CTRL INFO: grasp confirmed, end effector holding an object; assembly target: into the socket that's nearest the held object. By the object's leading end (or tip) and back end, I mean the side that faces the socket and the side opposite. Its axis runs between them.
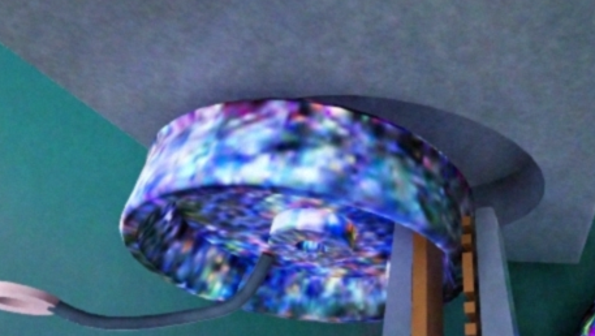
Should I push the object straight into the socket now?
No. Swing the object's back end 9 degrees away from the viewer, pivoting on its leading end. Shift the object 15.6 mm to the right. Then slide it straight in.
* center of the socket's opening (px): [388, 185]
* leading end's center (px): [322, 195]
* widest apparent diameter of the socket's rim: 322 px
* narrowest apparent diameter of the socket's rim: 133 px
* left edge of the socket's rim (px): [225, 156]
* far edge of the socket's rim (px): [372, 231]
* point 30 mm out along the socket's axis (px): [370, 302]
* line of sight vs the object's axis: 60 degrees
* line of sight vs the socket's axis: 66 degrees
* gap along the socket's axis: 6.3 mm
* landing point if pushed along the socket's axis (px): [327, 172]
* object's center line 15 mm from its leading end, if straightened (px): [309, 254]
